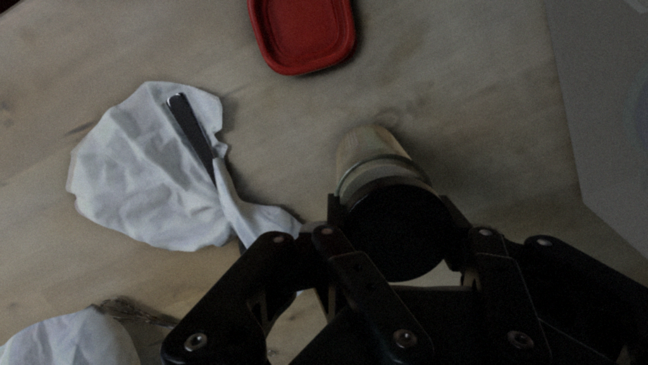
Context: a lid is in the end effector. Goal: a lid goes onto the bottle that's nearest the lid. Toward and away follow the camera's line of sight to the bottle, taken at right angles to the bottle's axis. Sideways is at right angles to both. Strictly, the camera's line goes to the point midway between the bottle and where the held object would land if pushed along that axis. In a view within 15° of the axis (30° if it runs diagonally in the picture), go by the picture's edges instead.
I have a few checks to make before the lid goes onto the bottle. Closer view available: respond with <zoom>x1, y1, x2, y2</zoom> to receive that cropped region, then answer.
<zoom>290, 110, 470, 290</zoom>
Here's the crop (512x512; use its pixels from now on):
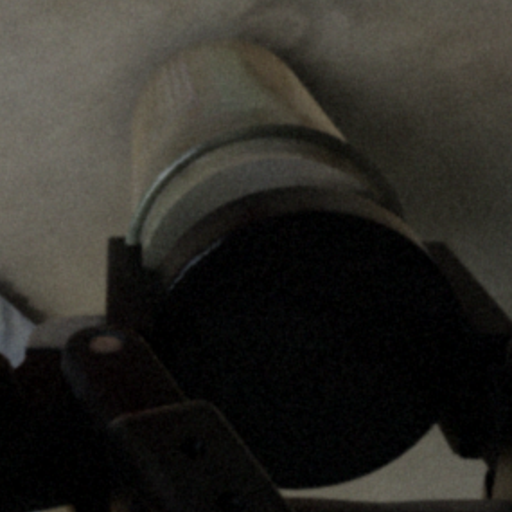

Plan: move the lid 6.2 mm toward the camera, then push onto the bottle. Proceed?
Yes. It's already straight, so go ahead.
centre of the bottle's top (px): (273, 284)
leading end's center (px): (290, 325)
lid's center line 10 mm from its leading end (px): (302, 356)
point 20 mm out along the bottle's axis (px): (293, 343)
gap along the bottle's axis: 4.0 mm
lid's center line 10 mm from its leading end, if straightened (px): (301, 356)
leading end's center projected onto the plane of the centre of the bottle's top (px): (287, 314)
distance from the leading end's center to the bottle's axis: 6.2 mm
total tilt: 1°
